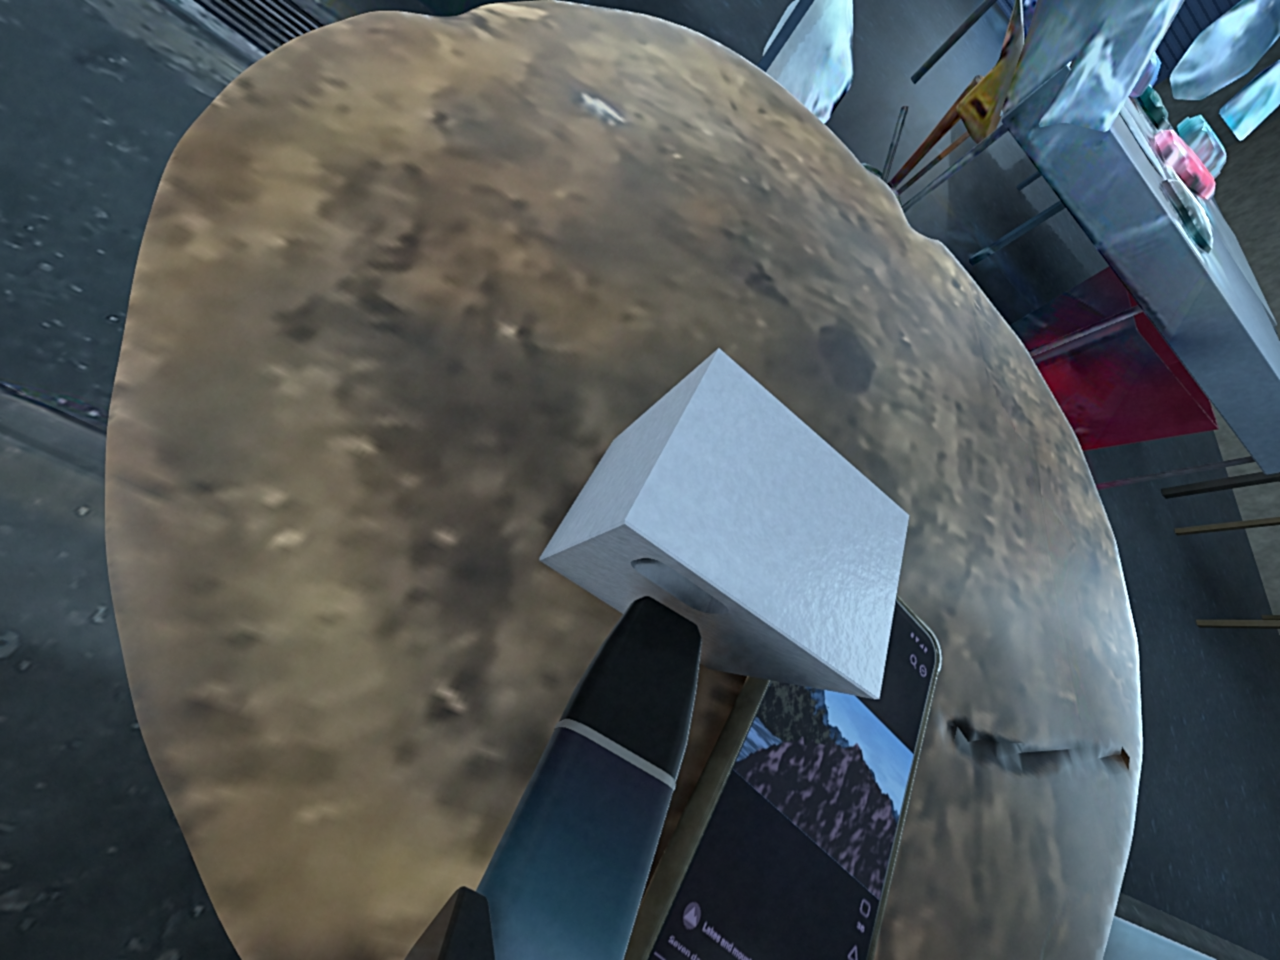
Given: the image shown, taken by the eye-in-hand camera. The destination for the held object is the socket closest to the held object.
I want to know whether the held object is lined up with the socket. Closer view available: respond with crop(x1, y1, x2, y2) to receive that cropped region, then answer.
crop(270, 320, 910, 960)
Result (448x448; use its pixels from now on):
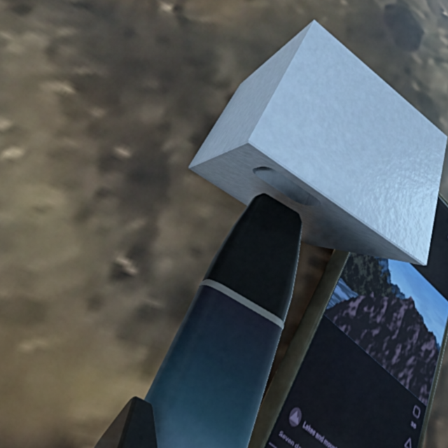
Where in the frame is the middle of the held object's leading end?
x=279, y=205
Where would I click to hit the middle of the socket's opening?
x=286, y=187
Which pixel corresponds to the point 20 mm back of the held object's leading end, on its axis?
x=252, y=273
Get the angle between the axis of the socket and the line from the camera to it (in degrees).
72.2
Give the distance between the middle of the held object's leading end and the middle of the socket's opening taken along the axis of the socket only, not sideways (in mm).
5.2
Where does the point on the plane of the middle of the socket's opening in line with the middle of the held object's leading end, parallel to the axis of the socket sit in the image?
x=286, y=189
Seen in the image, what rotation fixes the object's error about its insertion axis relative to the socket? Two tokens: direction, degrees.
clockwise 12.0
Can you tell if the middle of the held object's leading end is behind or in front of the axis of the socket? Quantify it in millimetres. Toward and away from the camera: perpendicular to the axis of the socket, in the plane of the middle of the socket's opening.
2.4 mm behind
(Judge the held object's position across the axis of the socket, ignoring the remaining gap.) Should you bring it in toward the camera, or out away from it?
In toward the camera
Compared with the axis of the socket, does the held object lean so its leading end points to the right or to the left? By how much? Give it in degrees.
1.8° left
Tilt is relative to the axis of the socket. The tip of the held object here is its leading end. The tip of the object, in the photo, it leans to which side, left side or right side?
left
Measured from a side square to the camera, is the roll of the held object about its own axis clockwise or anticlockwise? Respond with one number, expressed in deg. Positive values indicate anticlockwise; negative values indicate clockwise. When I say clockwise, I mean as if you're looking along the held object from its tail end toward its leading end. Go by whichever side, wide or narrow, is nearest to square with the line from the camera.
-16.0
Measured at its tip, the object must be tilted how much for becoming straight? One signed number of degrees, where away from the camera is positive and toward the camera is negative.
-11.0°
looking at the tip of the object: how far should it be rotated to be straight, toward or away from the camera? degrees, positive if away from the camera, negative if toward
-11.0°
